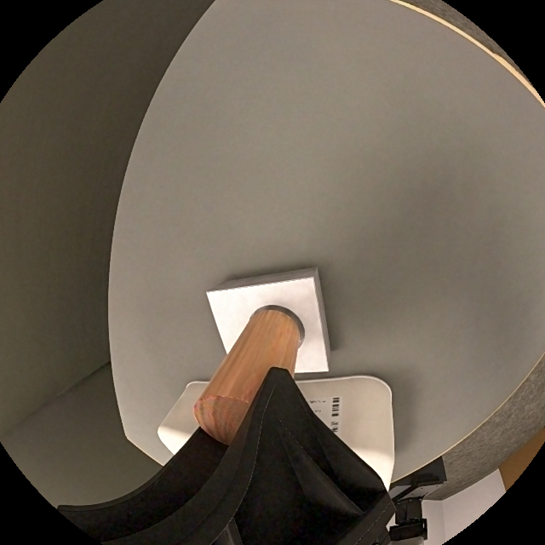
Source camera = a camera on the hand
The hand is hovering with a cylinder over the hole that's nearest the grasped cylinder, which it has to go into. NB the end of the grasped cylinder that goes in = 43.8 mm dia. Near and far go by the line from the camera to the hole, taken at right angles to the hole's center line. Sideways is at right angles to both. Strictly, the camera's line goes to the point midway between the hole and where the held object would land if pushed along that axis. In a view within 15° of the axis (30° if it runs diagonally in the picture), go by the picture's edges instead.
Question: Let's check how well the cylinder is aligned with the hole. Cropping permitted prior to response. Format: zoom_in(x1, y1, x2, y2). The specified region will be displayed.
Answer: zoom_in(130, 260, 320, 450)
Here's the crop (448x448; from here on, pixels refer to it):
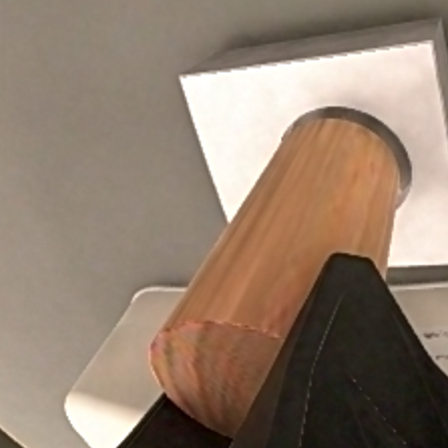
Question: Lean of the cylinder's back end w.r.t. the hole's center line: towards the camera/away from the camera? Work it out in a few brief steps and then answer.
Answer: Leading end at (335, 176)
50 mm back along its center line: (300, 269)
If it were straight, that would be at (282, 269)
The difference has a component of 8.3 px towards the camera
At about 2.57 px/mm, that's 8.3 / 2.57 = 3.2 mm
Its back end leans asin(3.2 / 50) = 4° that way, so its leading end points away from the camera
Final answer: Towards
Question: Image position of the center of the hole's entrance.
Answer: (343, 169)
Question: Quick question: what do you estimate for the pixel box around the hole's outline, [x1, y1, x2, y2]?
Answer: [278, 106, 411, 225]
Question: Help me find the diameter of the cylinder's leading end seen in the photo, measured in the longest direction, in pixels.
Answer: 128 px
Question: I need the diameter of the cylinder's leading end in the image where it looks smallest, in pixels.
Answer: 107 px
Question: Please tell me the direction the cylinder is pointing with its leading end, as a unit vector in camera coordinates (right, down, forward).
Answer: [0.18, -0.24, 0.95]
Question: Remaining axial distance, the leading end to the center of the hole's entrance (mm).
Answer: 5.7 mm
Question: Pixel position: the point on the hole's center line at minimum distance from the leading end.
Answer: (338, 177)
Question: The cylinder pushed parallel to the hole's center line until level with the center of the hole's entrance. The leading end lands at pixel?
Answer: (340, 168)
